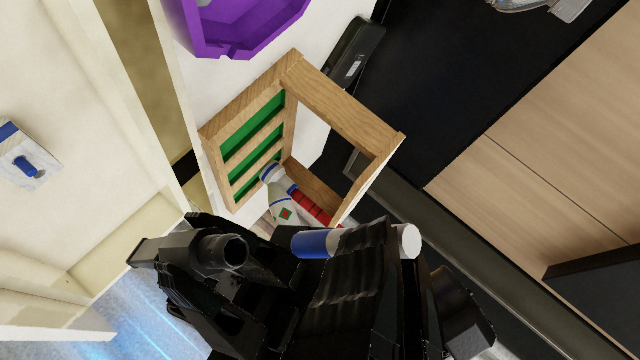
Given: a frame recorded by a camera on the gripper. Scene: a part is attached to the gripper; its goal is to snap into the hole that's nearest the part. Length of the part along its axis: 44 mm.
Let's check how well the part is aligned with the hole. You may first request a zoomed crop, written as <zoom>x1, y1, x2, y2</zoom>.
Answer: <zoom>180, 180, 340, 340</zoom>
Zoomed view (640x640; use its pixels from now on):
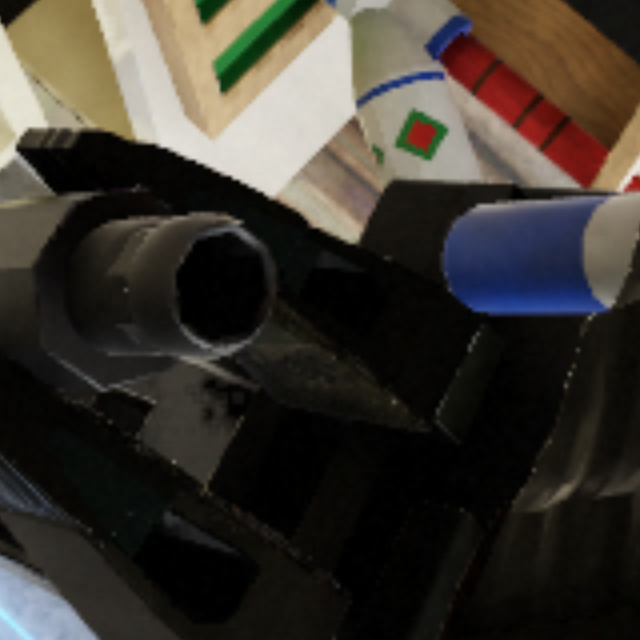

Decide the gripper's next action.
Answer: Shift the part 1.7 mm down in the image and 2.0 mm towards the camera. Then slide it straight in.

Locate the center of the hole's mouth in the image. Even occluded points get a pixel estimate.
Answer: (224, 284)

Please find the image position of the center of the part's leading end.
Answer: (478, 259)

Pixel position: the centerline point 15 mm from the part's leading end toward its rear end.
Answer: (605, 254)

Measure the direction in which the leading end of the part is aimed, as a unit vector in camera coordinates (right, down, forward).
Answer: [-0.68, 0.14, 0.72]

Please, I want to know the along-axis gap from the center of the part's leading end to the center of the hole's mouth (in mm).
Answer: 34.9 mm

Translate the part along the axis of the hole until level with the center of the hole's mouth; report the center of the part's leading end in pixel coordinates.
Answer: (242, 267)

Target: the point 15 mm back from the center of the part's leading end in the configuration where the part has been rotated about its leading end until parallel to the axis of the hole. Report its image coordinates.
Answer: (608, 254)
